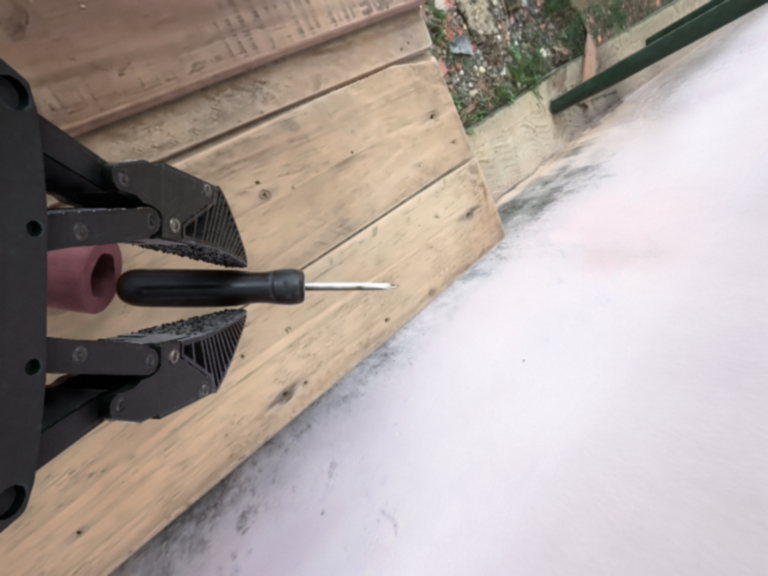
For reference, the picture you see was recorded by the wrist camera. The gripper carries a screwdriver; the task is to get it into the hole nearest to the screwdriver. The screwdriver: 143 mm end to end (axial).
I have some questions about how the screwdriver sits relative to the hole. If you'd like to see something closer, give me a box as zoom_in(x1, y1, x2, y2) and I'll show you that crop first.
zoom_in(60, 130, 310, 380)
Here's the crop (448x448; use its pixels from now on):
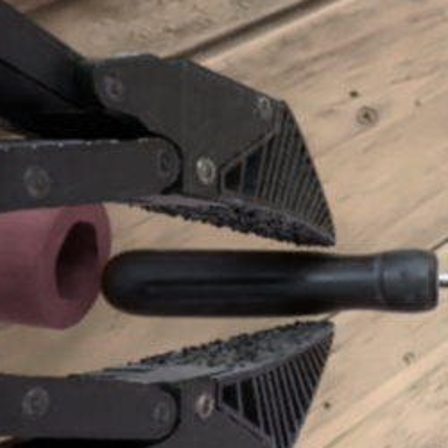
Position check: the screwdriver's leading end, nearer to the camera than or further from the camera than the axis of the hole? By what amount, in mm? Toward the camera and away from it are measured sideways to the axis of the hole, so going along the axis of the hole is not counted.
10 mm further
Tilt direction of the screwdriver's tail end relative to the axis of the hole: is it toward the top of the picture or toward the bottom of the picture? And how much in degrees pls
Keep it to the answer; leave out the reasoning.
9.6° up
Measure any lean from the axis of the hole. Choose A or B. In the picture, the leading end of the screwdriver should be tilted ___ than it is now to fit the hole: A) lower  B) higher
B
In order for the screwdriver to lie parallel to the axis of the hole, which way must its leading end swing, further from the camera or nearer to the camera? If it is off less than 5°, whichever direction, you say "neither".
neither
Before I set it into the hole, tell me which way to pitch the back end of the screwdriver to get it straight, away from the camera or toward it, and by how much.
Away from the camera by 2.5°
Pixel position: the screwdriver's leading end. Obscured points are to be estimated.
[103, 281]
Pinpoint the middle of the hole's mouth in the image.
[77, 261]
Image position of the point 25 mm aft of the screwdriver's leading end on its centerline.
[202, 282]
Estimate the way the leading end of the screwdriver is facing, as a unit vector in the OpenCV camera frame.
[-0.98, 0.00, -0.18]
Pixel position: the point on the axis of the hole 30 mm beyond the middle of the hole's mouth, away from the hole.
[202, 281]
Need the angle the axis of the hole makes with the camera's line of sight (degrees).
66.4
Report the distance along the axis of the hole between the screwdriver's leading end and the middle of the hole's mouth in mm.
3 mm
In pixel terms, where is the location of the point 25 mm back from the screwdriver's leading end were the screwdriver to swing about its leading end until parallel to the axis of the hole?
[201, 297]
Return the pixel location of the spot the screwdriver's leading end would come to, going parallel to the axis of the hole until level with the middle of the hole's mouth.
[92, 280]
